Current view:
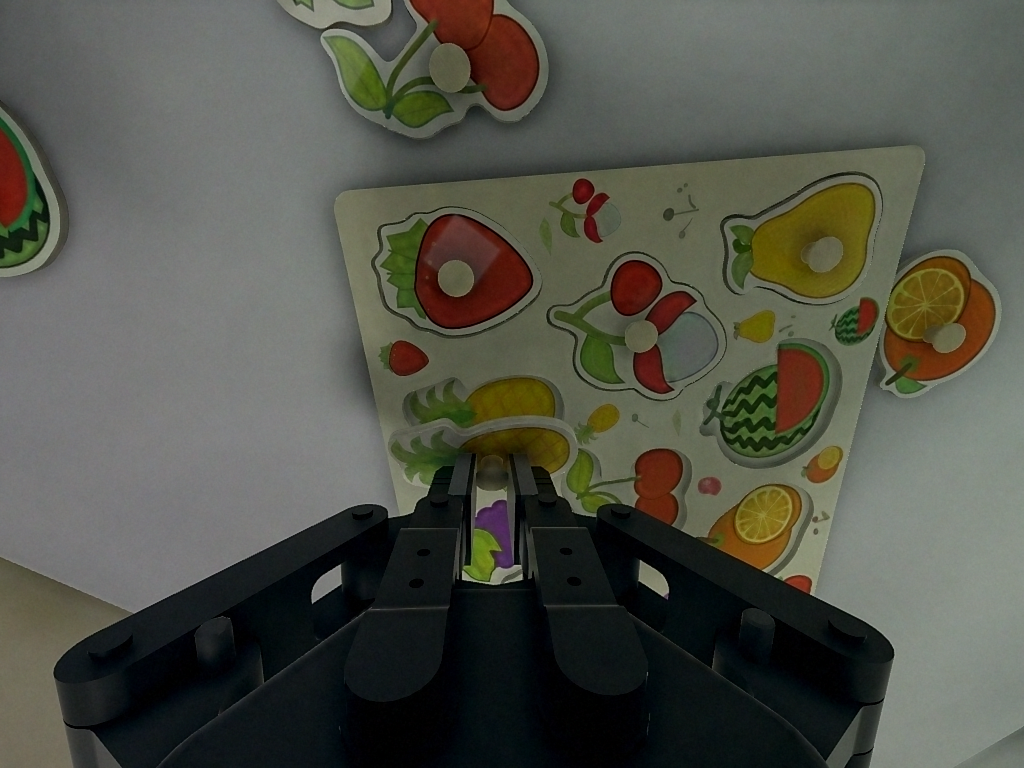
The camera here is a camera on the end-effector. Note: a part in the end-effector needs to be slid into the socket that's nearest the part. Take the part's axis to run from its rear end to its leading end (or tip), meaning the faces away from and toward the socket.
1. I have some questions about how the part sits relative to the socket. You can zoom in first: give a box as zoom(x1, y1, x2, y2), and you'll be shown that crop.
zoom(340, 270, 660, 590)
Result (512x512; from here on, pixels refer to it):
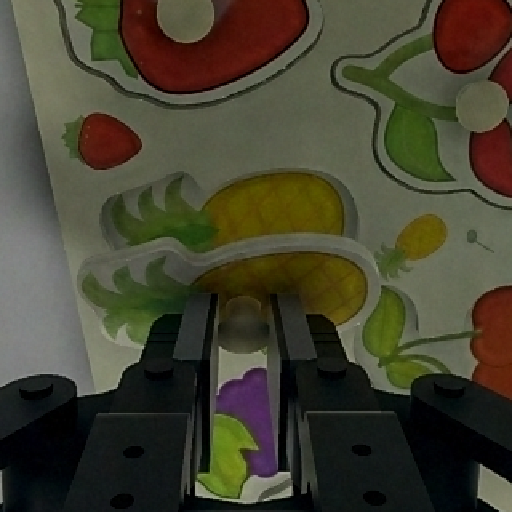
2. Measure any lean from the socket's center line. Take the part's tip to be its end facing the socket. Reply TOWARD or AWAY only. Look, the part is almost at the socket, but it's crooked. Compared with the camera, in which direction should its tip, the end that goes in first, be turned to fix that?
AWAY
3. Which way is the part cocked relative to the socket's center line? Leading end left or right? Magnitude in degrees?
2° right
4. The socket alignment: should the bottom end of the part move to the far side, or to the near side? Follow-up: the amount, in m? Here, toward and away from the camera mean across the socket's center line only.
0.0020 m to the far side
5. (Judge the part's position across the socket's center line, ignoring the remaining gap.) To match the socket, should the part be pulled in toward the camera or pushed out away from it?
Pushed out
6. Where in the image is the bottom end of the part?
(233, 286)
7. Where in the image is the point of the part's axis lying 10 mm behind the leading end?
(232, 323)
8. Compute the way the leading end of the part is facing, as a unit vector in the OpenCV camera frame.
[-0.03, -0.70, 0.71]
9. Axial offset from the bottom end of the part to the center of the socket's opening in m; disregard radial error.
0.0294 m
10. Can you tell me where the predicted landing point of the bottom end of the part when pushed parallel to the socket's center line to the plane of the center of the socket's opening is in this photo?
(232, 232)
